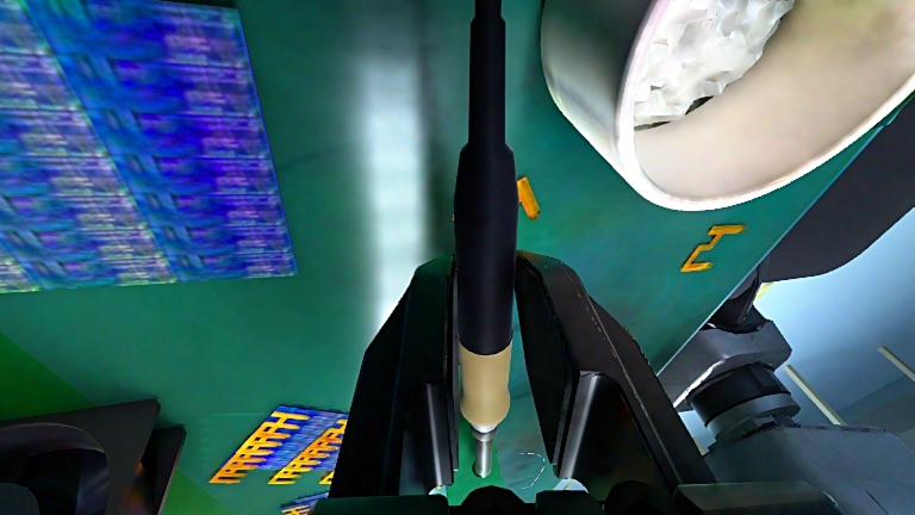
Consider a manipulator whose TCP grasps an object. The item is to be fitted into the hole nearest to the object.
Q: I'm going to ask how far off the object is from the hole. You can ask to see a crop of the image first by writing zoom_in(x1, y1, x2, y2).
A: zoom_in(420, 395, 540, 515)
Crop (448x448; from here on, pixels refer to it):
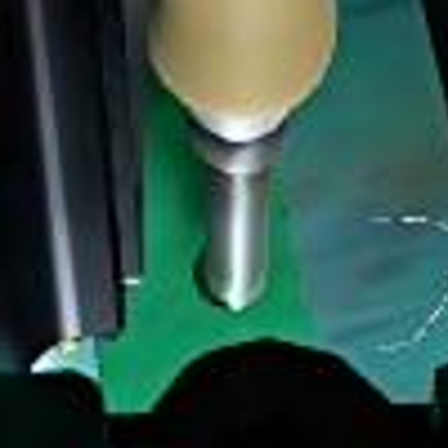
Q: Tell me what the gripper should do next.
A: Swing the object's tail end 4 deg toward the bottom of the picture, pivoting on its leading end. Shift the object 1.6 mm left and 4.6 mm toward the top of the picture. Then guide it straight in.
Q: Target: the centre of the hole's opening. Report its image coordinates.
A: [223, 273]
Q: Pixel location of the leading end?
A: [236, 305]
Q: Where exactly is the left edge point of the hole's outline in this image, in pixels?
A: [192, 273]
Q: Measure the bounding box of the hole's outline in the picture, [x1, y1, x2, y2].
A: [192, 240, 253, 307]
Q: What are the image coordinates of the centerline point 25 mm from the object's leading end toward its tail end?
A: [237, 233]
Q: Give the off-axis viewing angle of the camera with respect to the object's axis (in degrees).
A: 19
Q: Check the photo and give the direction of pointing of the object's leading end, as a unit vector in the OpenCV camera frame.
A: [0.04, 0.76, 0.65]
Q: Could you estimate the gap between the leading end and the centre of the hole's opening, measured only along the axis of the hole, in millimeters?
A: 1.9
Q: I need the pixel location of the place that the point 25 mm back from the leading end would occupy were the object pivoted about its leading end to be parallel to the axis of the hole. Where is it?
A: [236, 249]
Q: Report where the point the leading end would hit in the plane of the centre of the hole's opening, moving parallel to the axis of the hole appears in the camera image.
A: [236, 309]
